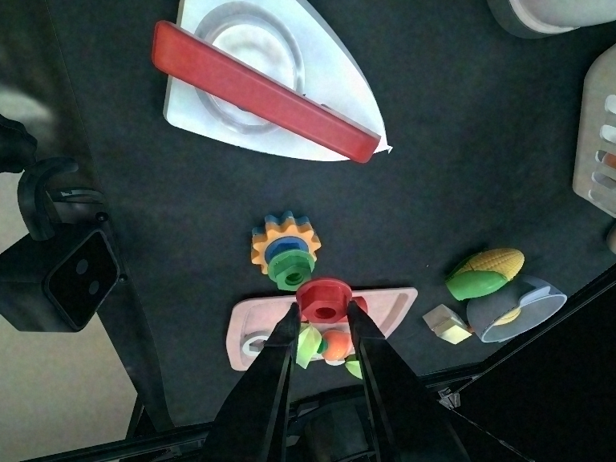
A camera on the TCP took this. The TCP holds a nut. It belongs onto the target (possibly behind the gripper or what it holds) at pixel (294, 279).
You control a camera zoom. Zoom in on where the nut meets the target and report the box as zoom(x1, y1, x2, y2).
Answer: zoom(250, 220, 380, 350)
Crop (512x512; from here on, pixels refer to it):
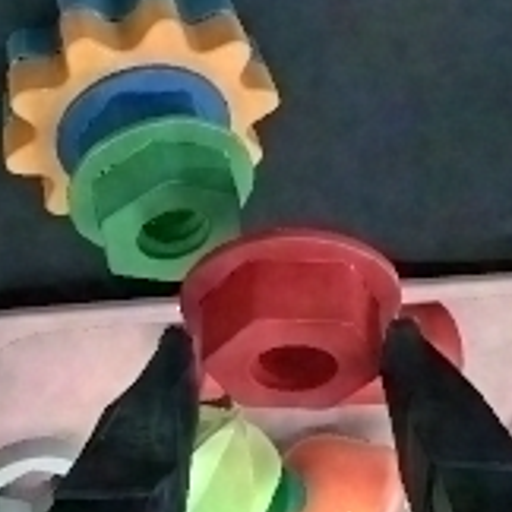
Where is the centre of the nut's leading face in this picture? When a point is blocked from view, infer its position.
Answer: (289, 294)
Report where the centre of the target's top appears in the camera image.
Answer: (173, 236)
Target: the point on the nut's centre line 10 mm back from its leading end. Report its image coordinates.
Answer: (292, 353)
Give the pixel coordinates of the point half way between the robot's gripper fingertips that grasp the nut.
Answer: (285, 326)
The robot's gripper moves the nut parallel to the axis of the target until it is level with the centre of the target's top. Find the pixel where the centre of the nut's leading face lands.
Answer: (256, 201)
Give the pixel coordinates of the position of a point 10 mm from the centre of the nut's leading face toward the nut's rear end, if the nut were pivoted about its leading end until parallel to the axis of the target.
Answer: (309, 349)
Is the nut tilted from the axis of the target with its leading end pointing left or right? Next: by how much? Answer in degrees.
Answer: Right, 14.0°
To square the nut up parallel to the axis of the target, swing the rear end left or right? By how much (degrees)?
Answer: Right, 14.0°
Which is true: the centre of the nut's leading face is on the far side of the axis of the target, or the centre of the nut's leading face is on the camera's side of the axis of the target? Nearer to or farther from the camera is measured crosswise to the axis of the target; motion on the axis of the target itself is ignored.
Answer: Camera's side
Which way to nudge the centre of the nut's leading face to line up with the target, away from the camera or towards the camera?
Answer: Away
